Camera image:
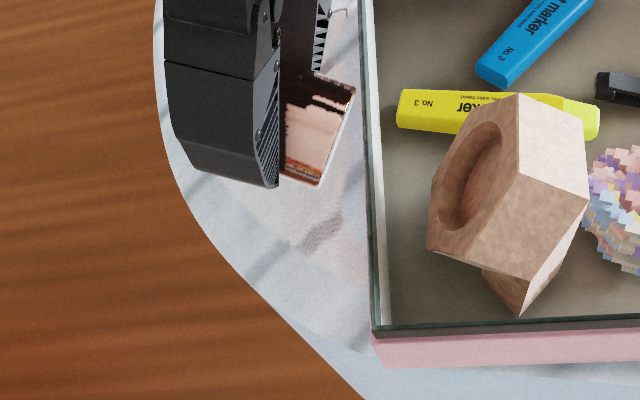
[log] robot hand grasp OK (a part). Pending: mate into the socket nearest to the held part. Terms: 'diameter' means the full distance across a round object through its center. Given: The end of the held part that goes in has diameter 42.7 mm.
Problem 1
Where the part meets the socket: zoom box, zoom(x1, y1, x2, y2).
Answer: zoom(230, 50, 540, 360)
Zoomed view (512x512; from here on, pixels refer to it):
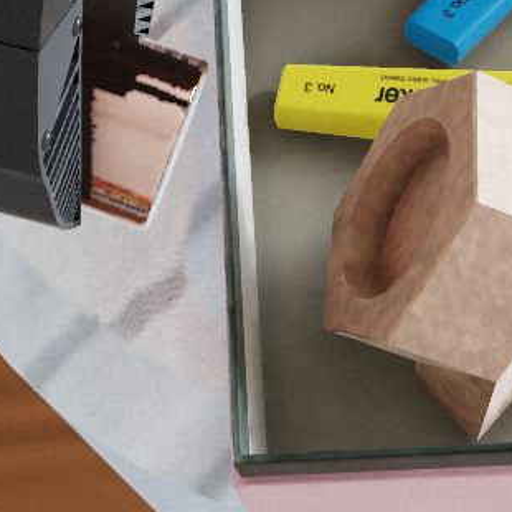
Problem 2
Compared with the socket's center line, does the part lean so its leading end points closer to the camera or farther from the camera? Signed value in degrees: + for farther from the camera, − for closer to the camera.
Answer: -12
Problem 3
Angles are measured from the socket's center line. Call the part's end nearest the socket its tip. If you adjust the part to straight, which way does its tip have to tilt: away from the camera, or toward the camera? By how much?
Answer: Away from the camera, 12 degrees
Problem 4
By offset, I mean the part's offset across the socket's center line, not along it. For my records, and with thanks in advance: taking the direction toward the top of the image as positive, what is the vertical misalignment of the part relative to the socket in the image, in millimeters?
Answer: -4.8 mm
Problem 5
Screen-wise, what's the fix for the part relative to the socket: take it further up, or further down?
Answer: Take it further up on the screen.
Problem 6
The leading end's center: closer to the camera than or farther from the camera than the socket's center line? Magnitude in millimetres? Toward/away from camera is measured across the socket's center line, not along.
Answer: 6.6 mm farther
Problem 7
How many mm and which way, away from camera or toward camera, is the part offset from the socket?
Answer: 6.6 mm away from the camera.
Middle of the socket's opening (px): [392, 208]
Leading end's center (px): [177, 148]
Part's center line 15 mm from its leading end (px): [118, 125]
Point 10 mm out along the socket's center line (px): [355, 194]
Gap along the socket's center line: 52.7 mm
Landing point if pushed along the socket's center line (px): [374, 222]
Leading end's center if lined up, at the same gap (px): [189, 130]
